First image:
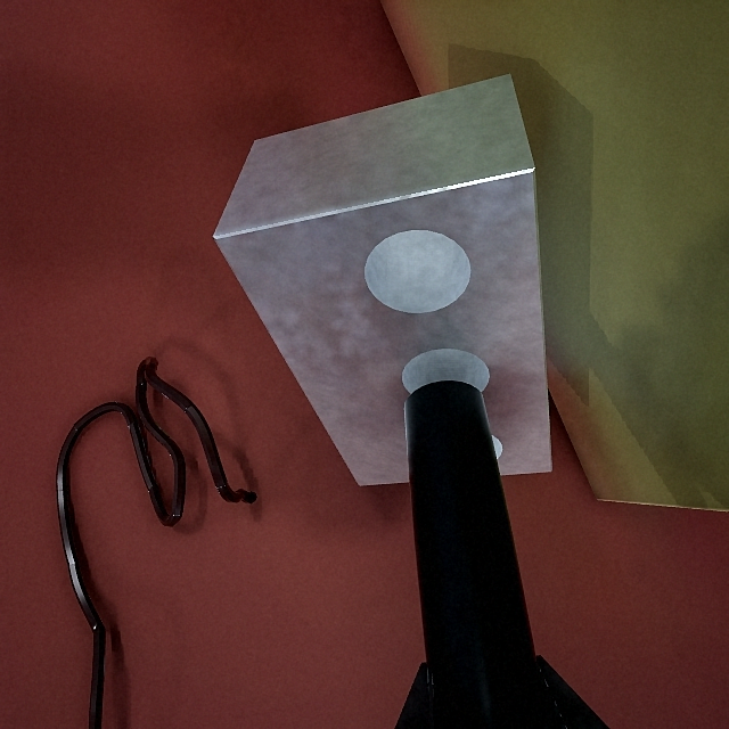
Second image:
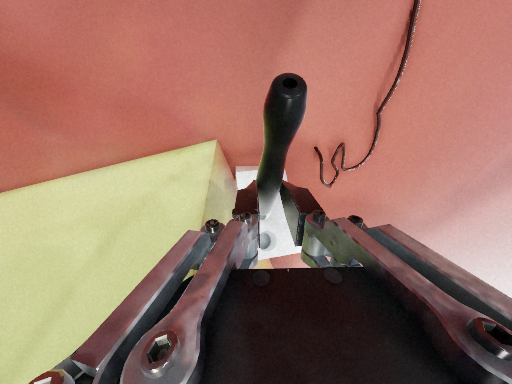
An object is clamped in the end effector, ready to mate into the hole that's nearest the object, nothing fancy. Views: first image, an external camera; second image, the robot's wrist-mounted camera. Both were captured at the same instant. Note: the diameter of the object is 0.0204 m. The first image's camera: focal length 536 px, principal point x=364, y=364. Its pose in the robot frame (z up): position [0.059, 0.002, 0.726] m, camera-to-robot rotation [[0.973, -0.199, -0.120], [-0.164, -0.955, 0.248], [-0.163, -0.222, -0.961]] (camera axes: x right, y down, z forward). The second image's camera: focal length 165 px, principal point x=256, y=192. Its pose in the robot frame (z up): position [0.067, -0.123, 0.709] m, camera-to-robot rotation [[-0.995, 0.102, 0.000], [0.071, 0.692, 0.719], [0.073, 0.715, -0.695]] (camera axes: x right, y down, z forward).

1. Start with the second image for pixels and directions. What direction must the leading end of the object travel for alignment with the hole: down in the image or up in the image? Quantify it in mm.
Down, 3.0 mm

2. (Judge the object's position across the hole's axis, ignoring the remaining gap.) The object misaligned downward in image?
No

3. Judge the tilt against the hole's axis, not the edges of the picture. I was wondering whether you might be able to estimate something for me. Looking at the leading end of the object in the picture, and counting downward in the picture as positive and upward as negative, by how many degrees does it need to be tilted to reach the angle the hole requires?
-5°

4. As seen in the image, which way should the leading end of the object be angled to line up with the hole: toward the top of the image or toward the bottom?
top

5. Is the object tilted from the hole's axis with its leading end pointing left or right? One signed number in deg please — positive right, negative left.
6

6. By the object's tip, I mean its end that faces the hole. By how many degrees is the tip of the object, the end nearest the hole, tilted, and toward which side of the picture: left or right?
6° to the right
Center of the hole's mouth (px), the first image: x=445, y=378
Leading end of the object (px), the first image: x=443, y=401
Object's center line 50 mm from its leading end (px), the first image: x=475, y=620
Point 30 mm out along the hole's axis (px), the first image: x=448, y=486
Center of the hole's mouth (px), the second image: x=261, y=210
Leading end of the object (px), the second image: x=263, y=207
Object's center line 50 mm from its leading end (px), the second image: x=266, y=190
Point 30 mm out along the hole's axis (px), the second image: x=266, y=205
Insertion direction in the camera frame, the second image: [-0.12, 0.28, 0.95]
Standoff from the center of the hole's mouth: 5.0 mm
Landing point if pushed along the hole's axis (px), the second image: x=262, y=207
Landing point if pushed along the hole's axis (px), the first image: x=442, y=385

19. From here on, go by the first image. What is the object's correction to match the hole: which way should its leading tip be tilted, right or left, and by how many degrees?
Right, 6 degrees

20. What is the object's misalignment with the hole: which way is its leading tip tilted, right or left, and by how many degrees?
Left, 6 degrees
